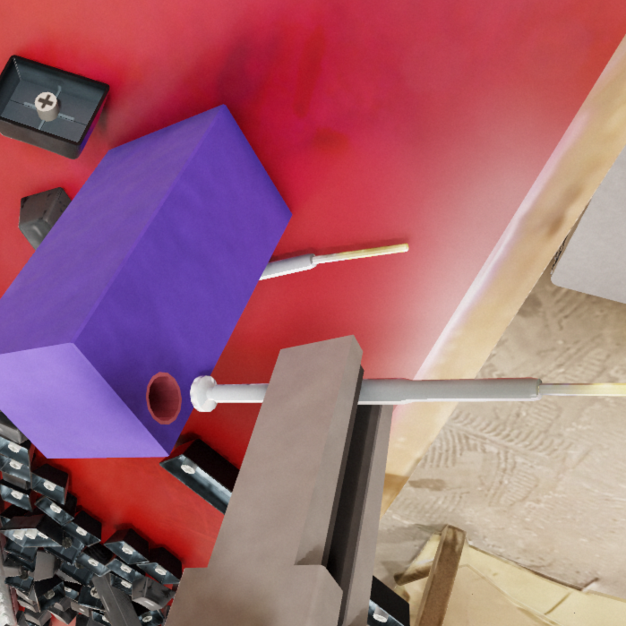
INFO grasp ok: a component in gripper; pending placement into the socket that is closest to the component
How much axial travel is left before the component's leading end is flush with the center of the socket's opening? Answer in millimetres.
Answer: 6.5 mm

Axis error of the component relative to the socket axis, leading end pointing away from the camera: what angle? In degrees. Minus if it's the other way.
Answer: -0.5

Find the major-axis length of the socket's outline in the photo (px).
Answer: 45

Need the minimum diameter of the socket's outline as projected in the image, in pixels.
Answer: 30

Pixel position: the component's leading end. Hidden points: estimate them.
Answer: (200, 393)

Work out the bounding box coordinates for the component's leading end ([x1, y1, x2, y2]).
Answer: [188, 376, 211, 411]

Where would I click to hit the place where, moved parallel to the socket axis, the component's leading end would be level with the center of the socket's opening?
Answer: (175, 395)

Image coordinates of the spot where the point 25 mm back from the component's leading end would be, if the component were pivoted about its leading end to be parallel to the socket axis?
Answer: (309, 384)

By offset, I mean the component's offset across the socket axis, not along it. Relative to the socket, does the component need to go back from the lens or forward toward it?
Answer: Forward toward the lens, 3.4 mm.

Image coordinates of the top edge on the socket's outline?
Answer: (162, 375)

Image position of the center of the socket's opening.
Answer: (164, 398)

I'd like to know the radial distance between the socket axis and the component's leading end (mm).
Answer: 3.4
